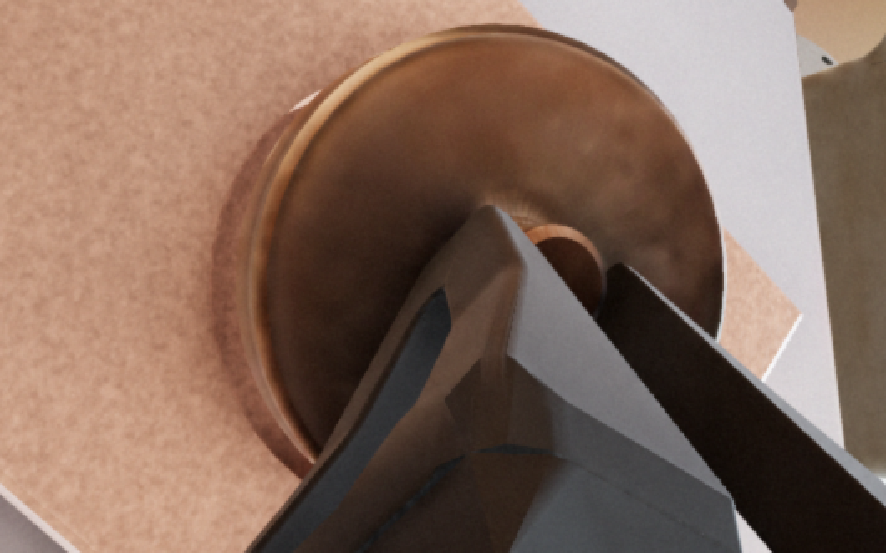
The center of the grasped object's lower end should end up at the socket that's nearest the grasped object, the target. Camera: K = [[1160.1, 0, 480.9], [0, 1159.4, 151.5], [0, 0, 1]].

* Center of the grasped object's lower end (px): (474, 274)
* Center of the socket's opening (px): (432, 286)
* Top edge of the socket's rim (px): (384, 69)
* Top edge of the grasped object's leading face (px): (433, 38)
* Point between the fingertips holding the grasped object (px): (529, 269)
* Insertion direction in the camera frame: [-0.47, 0.20, 0.86]
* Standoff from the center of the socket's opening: 14 mm
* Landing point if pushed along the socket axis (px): (432, 284)
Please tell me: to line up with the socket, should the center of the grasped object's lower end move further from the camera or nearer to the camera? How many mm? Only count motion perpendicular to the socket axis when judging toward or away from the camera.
0 mm
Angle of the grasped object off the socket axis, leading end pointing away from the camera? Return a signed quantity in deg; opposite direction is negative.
8
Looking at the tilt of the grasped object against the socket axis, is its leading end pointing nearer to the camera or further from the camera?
Further
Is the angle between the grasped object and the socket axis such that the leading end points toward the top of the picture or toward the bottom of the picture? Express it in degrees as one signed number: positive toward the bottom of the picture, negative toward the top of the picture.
-8
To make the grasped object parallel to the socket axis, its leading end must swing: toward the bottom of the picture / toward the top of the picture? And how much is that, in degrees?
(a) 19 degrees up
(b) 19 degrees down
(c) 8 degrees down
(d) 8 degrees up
c
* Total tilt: 11 degrees
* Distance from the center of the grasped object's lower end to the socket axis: 0 mm
